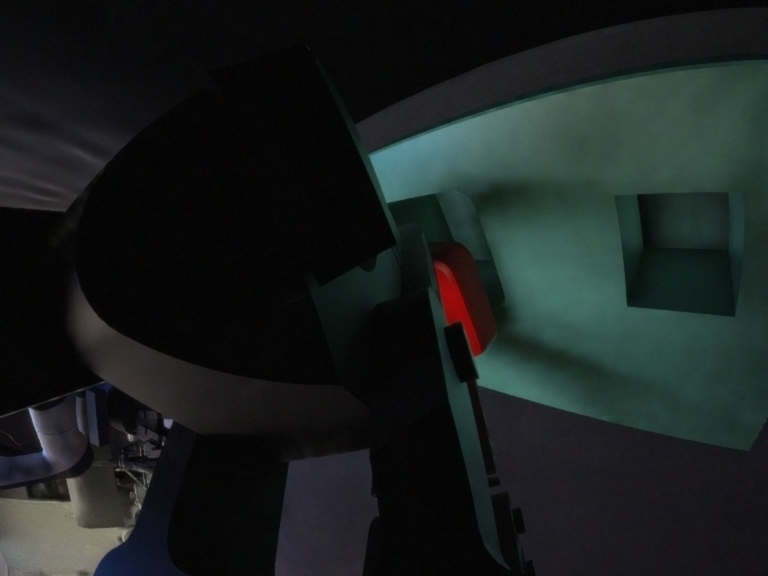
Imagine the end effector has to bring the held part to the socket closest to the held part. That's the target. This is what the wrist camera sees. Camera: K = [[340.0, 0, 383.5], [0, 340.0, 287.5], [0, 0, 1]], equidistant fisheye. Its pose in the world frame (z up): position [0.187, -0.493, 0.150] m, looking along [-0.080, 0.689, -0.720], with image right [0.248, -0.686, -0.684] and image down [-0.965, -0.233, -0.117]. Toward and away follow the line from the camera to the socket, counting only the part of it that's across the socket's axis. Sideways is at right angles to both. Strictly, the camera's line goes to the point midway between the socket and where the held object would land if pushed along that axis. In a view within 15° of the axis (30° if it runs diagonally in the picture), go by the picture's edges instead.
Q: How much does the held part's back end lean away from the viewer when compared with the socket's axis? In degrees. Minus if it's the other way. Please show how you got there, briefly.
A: Leading end at [442, 289]
10 mm back along its center line: [416, 315]
If it were straight, that would be at [416, 315]
The difference has a component of 0.4 px toward the viewer
At about 2.27 px/mm, that's 0.4 / 2.27 = 0.2 mm
Its back end leans asin(0.2 / 10) = 1° that way, so its leading end points away from the viewer
Answer: -1
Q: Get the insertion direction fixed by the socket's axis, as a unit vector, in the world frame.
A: [0.68, 0.00, -0.74]
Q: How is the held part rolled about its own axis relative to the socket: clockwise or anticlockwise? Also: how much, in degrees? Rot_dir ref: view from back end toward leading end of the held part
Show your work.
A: Across its leading end, its midline runs from [422, 240] to [460, 331]
Matched to the socket, that would run from [422, 240] to [459, 331]
So it's rolled about 0°
Answer: 0°
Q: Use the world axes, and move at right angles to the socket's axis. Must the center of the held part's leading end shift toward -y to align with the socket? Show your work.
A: Move toward the bottom of the picture ≈ -6.5 mm, along [-0.53, -0.69, -0.49]
Move away from the viewer ≈ -2.3 mm, along [-0.51, 0.72, -0.47]
y: -6.5 × -0.69 + -2.3 × 0.72 = 2.8 mm
Answer: no
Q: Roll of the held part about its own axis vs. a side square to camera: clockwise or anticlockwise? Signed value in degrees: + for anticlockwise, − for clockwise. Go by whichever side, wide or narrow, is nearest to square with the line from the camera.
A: -34
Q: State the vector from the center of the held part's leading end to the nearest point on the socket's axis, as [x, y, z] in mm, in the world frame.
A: [4.6, 2.9, 4.2]
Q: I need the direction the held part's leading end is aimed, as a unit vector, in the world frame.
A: [0.67, 0.01, -0.74]
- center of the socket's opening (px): [439, 254]
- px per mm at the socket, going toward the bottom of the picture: 4.3
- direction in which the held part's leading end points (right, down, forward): [0.66, -0.56, 0.49]
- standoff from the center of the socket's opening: 4.6 mm
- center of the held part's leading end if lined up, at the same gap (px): [427, 264]
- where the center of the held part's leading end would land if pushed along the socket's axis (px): [453, 278]
